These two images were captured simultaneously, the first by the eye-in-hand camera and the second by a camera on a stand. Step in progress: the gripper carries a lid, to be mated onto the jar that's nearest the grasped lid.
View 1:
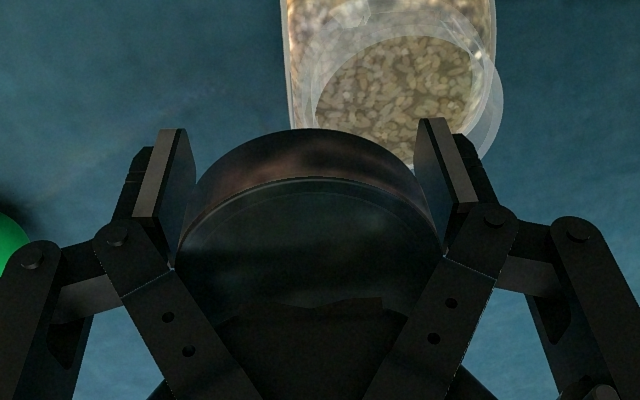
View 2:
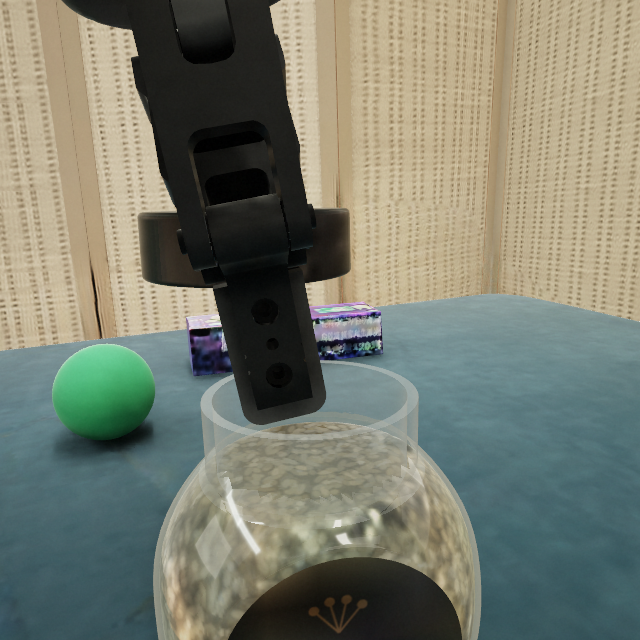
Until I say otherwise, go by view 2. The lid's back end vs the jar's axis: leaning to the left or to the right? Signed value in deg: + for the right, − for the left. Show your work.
Leading end at (249, 272)
10 mm back along its center line: (247, 241)
If it were straight, that would be at (247, 241)
The difference has a component of 0.2 px to the right
At about 3.16 px/mm, that's 0.2 / 3.16 = 0.1 mm
Its back end leans asin(0.1 / 10) = 1° that way, so its leading end points to the left
So: 1

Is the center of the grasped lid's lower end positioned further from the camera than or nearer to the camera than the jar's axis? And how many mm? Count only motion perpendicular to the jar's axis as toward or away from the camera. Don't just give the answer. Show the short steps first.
View 2: leading end at (249, 272), jar at (310, 392)
View 1: leading end at (307, 232), jar at (403, 123)
Let g be the gap along the axis, d the offset away from view 2's camera, and s the offset to the right in view 2
s ≈ -16.6 mm
In view 2 it looks 39.0 mm out along the axis: 0.93 g + 0.35 d + 0.02 s = 39.0
In view 1 it looks -34.2 mm across the axis (right is positive): -0.9 d + 0.43 s = -34.2
Solving: g = 31.0 mm, d = 30.1 mm
So: 30.1 mm further

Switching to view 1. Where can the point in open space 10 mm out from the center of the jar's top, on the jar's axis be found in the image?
(410, 140)

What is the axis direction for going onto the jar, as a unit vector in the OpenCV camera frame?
[-0.06, -0.61, 0.79]

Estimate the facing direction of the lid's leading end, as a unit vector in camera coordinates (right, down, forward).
[-0.06, -0.61, 0.79]

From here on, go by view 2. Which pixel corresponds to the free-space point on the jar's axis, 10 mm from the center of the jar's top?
(308, 358)

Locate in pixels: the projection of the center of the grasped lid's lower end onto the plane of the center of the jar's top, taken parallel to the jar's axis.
(254, 363)

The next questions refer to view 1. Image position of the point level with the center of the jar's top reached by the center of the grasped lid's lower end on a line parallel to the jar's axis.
(303, 168)
